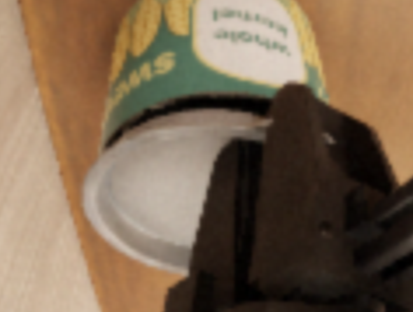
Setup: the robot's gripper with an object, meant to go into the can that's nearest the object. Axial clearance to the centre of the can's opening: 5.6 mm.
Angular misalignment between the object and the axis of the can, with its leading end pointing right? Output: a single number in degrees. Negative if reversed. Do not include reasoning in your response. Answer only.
4
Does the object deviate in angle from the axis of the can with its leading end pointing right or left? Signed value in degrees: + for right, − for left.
4
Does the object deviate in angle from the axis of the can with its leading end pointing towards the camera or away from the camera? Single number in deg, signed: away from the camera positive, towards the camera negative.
-4
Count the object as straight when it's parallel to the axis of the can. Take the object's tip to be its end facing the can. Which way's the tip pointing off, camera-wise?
Toward the camera.
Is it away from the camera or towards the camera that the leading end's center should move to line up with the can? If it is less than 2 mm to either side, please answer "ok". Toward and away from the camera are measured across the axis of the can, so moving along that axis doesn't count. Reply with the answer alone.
Away
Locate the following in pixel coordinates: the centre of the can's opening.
(219, 182)
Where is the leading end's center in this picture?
(218, 187)
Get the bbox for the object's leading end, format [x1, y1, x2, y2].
[102, 109, 336, 247]
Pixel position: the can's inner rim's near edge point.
(216, 94)
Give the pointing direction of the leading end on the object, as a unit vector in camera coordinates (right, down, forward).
[0.04, -0.66, 0.75]
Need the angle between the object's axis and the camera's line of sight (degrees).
54
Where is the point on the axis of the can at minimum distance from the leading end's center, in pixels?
(220, 199)
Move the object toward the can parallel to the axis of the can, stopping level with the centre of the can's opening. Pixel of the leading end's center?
(218, 171)
